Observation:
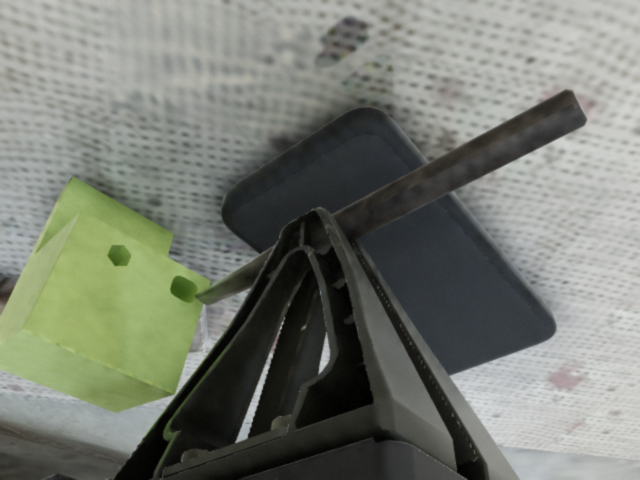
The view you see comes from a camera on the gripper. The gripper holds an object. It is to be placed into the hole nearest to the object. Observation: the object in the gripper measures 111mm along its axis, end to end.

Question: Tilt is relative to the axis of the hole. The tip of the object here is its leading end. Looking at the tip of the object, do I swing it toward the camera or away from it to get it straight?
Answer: Away
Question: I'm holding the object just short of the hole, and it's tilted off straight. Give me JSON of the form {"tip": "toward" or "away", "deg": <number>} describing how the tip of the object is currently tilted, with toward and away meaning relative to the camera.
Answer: {"tip": "toward", "deg": 14}
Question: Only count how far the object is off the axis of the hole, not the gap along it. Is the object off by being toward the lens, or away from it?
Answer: Away from the lens, 1 mm.
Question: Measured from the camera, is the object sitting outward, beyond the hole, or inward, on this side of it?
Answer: Outward
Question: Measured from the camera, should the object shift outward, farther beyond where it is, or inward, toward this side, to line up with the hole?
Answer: Inward
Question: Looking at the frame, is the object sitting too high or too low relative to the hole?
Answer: Too low
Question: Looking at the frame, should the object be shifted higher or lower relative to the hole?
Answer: Higher
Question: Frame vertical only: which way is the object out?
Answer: Toward the bottom
